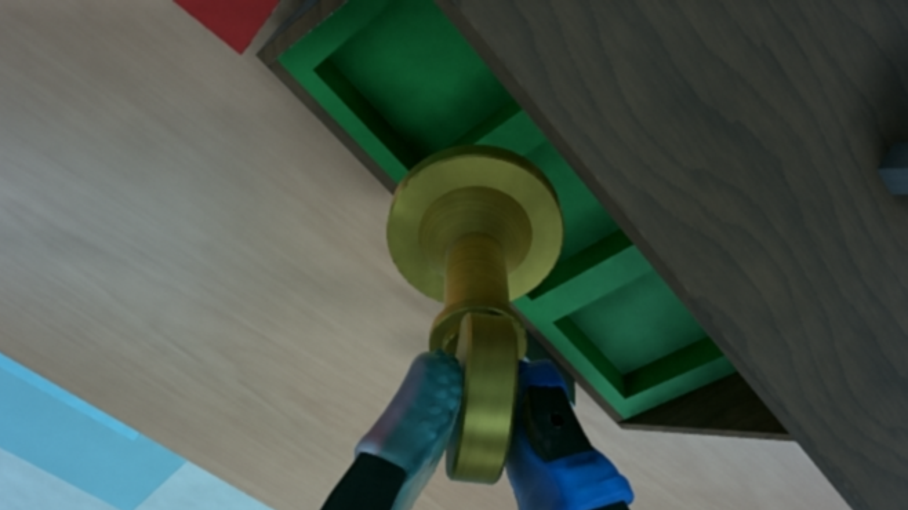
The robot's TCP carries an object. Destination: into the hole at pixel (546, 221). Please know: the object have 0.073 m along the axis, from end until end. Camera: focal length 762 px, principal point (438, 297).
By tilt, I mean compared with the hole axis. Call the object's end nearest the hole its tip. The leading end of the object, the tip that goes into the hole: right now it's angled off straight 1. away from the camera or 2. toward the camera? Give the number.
1
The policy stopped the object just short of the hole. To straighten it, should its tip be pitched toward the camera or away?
Its tip should be pitched toward the camera.
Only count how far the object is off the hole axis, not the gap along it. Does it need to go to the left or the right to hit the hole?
right
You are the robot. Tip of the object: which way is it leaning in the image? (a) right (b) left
b
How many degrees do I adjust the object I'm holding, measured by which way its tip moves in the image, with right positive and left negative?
6°
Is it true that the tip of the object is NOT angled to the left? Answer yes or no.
no
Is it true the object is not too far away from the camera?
Yes
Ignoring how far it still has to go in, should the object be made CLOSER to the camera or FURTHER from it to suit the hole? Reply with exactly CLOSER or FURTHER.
FURTHER
